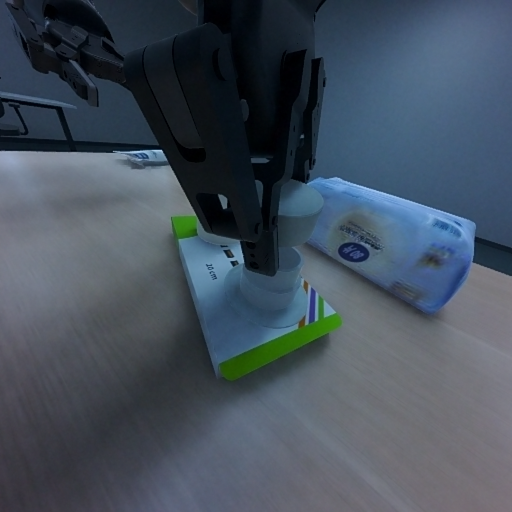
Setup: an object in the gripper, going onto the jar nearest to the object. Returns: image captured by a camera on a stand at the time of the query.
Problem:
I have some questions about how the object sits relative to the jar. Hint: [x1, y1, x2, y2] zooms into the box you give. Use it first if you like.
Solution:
[190, 160, 310, 280]
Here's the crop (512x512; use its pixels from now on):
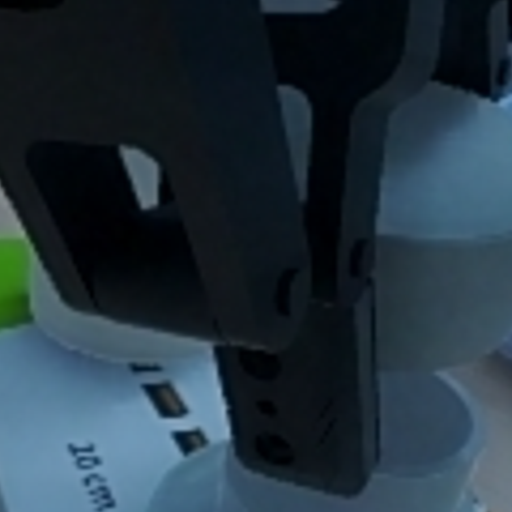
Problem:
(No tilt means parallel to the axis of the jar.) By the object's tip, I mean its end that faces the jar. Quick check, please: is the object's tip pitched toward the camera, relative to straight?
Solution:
No
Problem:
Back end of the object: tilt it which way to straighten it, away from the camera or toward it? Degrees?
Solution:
Away from the camera, 11°
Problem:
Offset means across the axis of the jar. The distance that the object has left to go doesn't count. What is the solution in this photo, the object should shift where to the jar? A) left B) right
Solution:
B
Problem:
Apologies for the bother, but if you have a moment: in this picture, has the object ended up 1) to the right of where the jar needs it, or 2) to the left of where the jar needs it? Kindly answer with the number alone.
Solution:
2
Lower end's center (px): [369, 268]
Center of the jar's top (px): [372, 399]
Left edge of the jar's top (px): [259, 369]
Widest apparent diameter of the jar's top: 237 px
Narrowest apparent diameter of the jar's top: 126 px
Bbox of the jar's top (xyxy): [257, 338, 487, 476]
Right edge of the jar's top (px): [489, 430]
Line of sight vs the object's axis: 56°
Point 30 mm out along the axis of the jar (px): [414, 252]
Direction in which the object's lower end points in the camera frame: [-0.10, 0.70, 0.71]
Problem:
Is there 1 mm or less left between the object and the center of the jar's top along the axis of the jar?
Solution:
No
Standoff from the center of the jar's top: 24.7 mm
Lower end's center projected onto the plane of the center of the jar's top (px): [339, 386]
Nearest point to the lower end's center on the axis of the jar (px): [406, 280]
